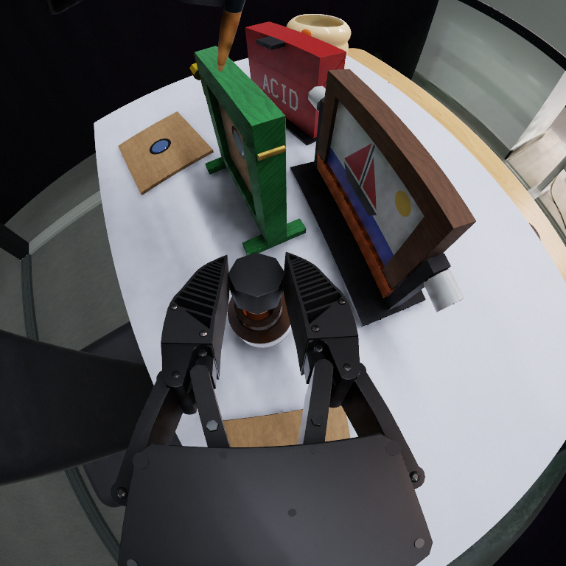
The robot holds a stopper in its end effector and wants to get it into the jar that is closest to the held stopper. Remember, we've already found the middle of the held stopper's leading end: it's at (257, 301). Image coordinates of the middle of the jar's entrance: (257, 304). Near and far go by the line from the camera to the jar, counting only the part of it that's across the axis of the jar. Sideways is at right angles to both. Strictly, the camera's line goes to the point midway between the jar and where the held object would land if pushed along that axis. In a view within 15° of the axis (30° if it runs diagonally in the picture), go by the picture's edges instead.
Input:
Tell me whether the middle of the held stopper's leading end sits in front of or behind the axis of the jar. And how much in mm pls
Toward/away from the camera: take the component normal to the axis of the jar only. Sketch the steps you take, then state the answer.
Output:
Lower end at (257, 301), jar at (257, 304)
Gap along the axis ≈ 19.8 mm
Pushed straight in, it lands at (260, 309)
Its miss has a component of 5.9 px toward the viewer
Scale that way ≈ 1.35 px/mm
Offset = 5.9 / 1.35 = 4.4 mm
Answer: in front, 4.4 mm
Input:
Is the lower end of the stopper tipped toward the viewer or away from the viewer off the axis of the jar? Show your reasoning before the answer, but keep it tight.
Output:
Lower end at (257, 301)
20 mm back along its center line: (256, 283)
If it were straight, that would be at (253, 292)
The difference has a component of 8.0 px away from the viewer
At about 1.62 px/mm, that's 8.0 / 1.62 = 4.9 mm
Its upper end leans asin(4.9 / 20) = 14° that way, so its lower end points toward the viewer
Answer: toward
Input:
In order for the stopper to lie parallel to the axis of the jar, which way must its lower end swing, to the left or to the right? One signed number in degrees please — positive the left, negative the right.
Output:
-10
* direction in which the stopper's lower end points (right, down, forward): [-0.06, 0.60, 0.80]
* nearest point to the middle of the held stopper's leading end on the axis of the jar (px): (254, 296)
